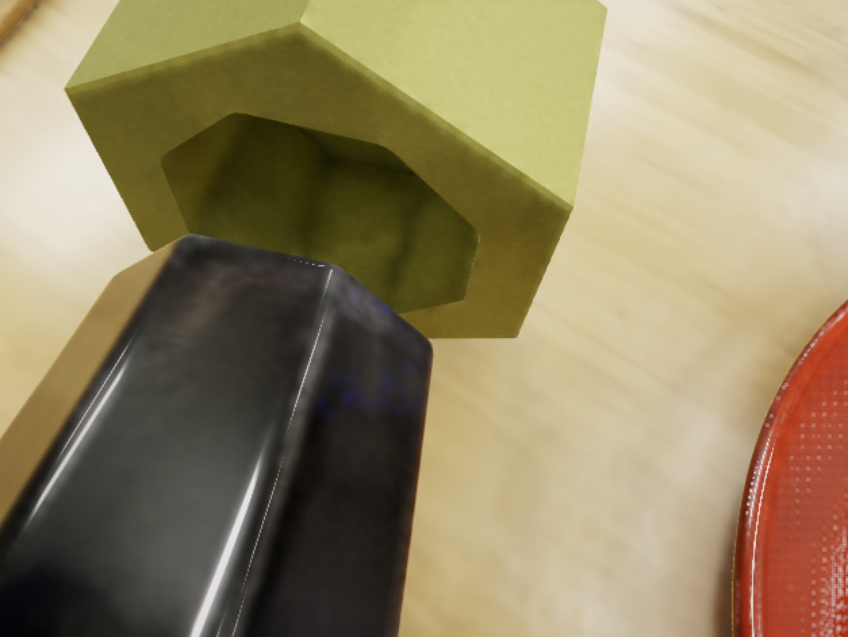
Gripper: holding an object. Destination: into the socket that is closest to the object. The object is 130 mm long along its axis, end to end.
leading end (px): [279, 340]
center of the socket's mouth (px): [322, 234]
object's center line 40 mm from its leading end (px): [186, 592]
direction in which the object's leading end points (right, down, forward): [0.20, -0.81, 0.55]
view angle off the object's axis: 62°
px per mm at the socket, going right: 5.5
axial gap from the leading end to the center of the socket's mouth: 25.0 mm
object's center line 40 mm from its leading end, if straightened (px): [186, 595]
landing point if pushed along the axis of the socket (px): [324, 217]
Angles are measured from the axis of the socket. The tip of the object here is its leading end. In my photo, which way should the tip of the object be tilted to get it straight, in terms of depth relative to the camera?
Toward the camera
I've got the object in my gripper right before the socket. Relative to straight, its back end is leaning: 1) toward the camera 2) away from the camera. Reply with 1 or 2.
1
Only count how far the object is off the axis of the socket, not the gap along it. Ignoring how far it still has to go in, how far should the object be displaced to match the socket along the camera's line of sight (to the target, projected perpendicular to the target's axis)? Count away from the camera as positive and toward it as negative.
+5.8 mm
